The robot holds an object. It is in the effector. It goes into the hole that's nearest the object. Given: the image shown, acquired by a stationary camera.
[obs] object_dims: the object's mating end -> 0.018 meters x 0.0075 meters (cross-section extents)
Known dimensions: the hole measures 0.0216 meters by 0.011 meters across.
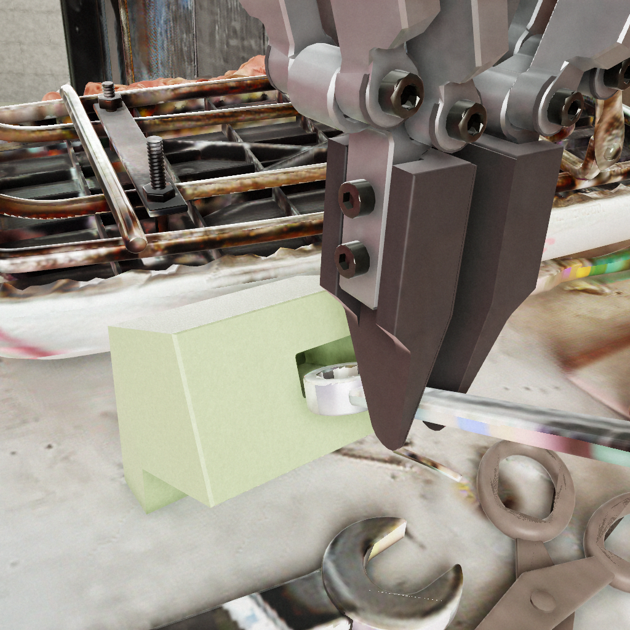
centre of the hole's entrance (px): [334, 363]
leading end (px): [321, 383]
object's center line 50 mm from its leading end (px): [490, 414]
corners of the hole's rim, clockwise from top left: [294, 354], [364, 330], [371, 372], [303, 399]
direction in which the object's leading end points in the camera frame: [-0.58, -0.03, 0.81]
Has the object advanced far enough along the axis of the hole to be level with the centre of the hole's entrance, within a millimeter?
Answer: no
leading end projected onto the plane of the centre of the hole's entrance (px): [314, 381]
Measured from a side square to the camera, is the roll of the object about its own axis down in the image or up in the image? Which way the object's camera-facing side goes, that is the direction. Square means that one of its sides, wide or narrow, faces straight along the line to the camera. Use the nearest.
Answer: down
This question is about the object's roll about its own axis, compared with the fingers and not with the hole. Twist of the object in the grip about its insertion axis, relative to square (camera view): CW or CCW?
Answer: CW
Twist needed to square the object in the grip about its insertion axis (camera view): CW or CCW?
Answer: CCW
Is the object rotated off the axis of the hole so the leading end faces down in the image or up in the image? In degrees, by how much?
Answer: 0 deg
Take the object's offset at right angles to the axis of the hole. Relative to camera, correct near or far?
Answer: Far
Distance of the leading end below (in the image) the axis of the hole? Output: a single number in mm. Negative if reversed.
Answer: 5
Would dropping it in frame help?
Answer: No
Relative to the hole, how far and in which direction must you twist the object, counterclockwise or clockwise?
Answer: Twist it 3° counterclockwise.
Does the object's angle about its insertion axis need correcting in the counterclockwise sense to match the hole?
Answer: Yes.
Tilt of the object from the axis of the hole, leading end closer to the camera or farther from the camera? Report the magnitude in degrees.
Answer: 0 deg
